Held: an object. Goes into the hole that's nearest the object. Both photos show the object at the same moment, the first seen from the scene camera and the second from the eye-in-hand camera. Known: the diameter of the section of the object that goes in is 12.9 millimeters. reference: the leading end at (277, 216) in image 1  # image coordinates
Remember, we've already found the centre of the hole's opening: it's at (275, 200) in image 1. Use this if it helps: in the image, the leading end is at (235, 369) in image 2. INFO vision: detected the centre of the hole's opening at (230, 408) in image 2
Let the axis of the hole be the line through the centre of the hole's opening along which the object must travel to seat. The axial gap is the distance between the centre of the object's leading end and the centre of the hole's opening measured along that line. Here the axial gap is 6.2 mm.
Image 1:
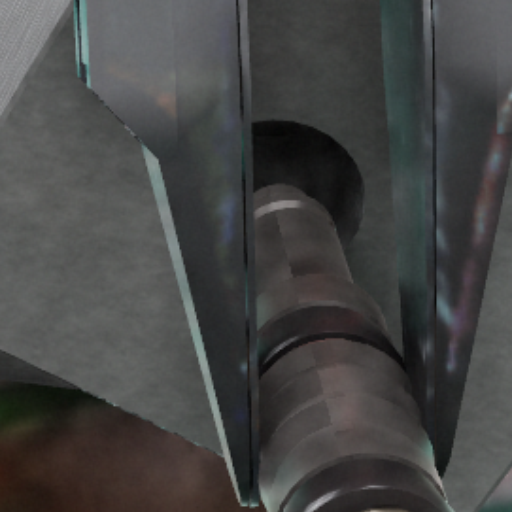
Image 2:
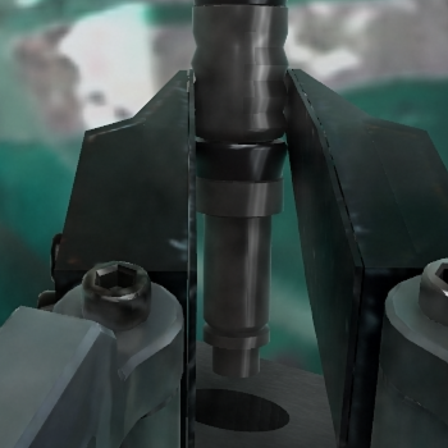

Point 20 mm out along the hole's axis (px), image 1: (277, 310)
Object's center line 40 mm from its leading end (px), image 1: (340, 447)
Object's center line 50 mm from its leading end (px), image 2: (240, 18)
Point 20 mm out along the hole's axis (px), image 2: (248, 271)
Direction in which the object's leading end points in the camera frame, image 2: [-0.01, 1.00, 0.03]
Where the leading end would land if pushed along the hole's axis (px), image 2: (230, 413)
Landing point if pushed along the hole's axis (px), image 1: (277, 184)
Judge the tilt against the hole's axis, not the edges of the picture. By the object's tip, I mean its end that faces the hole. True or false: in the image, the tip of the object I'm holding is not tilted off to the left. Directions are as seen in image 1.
False
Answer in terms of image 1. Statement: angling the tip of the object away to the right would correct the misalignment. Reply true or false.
true
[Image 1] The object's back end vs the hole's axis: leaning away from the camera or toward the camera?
Toward
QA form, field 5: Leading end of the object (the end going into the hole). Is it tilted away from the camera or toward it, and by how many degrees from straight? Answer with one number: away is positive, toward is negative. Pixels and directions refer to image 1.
2°
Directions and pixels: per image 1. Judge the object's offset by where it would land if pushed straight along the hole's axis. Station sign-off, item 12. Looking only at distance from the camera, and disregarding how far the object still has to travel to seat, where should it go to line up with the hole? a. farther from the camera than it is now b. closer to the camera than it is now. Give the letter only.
a
